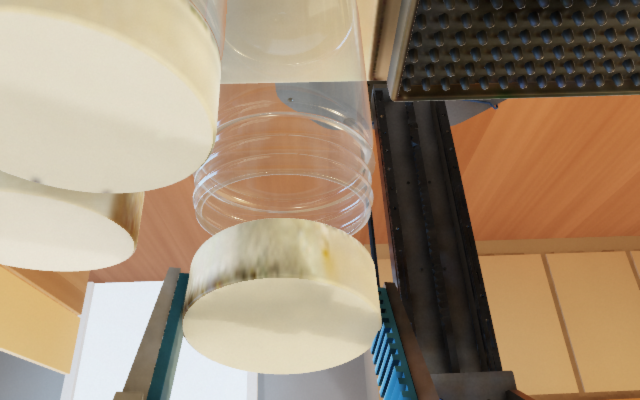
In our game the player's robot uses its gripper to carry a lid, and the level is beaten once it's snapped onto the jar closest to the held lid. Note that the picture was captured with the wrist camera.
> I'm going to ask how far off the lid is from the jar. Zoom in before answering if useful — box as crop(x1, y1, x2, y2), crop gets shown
crop(40, 60, 380, 400)
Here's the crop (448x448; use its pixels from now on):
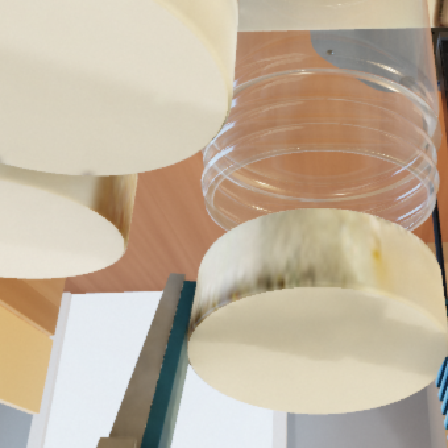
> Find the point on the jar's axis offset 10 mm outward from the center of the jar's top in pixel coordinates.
(322, 245)
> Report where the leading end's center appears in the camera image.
(321, 286)
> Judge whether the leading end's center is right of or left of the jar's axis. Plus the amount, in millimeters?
0.3 mm left
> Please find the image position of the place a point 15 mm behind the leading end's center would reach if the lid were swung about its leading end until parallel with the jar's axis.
(321, 344)
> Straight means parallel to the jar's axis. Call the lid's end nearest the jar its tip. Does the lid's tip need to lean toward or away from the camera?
It needs to lean toward the camera.
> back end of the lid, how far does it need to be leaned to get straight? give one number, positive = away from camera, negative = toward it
+14°
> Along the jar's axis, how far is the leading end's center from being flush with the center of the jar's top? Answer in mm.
13.8 mm
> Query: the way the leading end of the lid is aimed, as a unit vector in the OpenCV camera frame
[-0.03, -0.73, 0.68]
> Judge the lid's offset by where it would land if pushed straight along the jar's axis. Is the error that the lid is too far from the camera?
Yes
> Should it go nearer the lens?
Yes
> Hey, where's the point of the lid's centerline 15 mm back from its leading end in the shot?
(320, 338)
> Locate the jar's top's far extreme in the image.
(322, 252)
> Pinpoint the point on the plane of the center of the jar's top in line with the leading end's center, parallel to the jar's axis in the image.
(321, 236)
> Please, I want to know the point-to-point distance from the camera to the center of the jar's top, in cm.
15.6 cm
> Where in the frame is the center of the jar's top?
(321, 207)
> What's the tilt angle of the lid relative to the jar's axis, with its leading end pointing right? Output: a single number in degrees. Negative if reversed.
2
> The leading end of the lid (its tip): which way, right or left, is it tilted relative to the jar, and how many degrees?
Right, 2°
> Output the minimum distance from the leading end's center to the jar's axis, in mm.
17.0
